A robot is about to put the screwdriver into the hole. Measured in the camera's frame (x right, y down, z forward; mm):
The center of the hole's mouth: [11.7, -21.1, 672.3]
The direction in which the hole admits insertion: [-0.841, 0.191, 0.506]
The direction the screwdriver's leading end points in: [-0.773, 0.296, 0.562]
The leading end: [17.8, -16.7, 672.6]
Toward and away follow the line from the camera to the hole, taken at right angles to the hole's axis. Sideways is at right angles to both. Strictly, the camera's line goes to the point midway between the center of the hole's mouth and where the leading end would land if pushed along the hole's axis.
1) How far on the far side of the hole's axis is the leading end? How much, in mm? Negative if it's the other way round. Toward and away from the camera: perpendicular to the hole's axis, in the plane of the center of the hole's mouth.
3
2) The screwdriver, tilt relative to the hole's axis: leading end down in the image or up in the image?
down
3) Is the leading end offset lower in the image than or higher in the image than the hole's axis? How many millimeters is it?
lower, 6 mm
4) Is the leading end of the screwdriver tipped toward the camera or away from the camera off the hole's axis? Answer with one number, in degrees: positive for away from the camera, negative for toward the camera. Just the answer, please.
4
